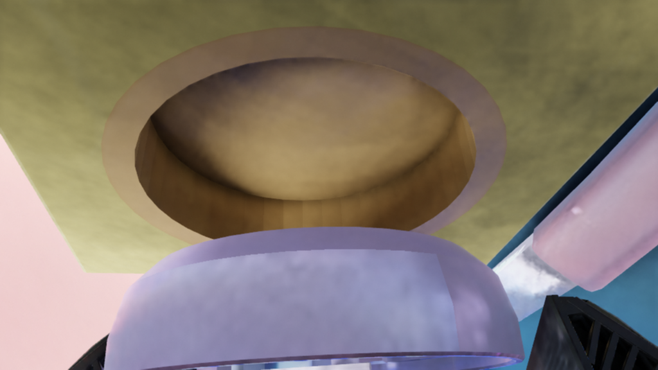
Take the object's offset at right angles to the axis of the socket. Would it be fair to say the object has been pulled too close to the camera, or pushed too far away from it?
pulled
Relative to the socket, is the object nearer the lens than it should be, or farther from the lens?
Nearer
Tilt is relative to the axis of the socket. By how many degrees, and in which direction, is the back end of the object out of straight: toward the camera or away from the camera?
10°, away from the camera
